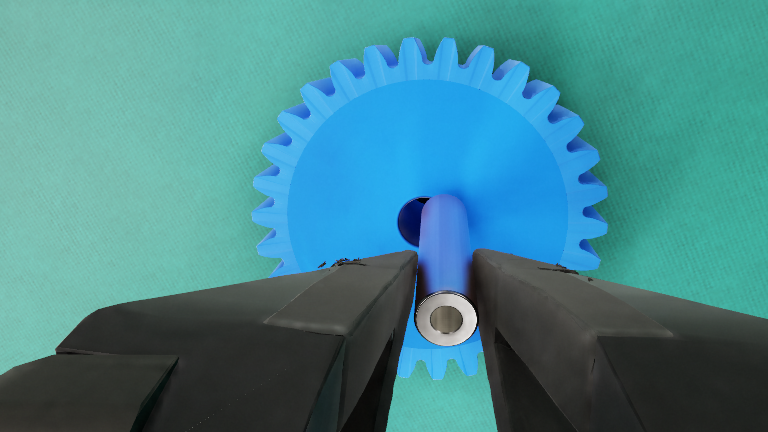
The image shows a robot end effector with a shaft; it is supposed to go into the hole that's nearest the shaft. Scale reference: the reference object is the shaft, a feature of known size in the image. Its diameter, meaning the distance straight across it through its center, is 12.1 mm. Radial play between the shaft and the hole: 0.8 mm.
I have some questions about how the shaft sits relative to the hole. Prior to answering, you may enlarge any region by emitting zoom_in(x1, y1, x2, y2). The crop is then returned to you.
zoom_in(380, 130, 530, 280)
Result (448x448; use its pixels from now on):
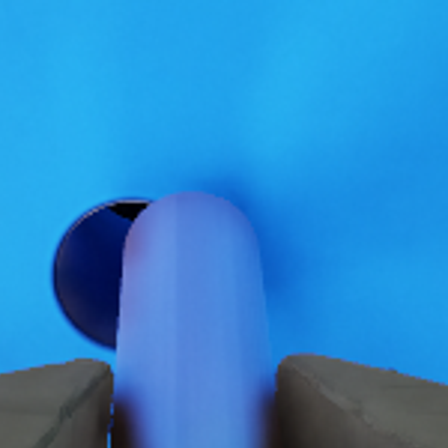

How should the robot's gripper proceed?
Tilt the shaft's back end 6 degrees toward the camera, pivoting on its leading end. Shift the shaft 5.1 mm left and 3.3 mm away from the camera. Then guide it straight in.
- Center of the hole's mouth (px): (132, 277)
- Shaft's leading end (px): (191, 253)
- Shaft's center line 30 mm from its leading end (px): (194, 401)
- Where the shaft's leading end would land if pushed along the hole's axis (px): (191, 248)
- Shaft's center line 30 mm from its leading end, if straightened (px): (187, 363)
